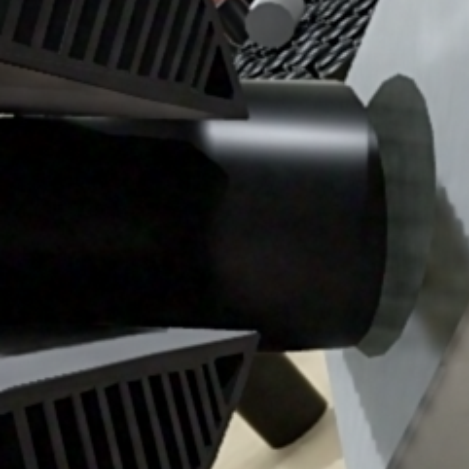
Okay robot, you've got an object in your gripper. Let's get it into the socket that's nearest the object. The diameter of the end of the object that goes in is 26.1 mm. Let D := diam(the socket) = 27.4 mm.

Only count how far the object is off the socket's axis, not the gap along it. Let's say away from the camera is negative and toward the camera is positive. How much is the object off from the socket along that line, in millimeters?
-5.6 mm
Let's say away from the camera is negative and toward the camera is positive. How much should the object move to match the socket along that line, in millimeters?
+5.6 mm
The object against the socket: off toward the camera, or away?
away
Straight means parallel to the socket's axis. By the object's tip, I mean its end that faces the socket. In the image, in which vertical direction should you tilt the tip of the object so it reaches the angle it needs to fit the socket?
Down
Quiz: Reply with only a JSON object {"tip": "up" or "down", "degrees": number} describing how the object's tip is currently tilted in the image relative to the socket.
{"tip": "up", "degrees": 7.3}
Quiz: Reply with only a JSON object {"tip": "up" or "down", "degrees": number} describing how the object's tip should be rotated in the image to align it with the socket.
{"tip": "down", "degrees": 7.3}
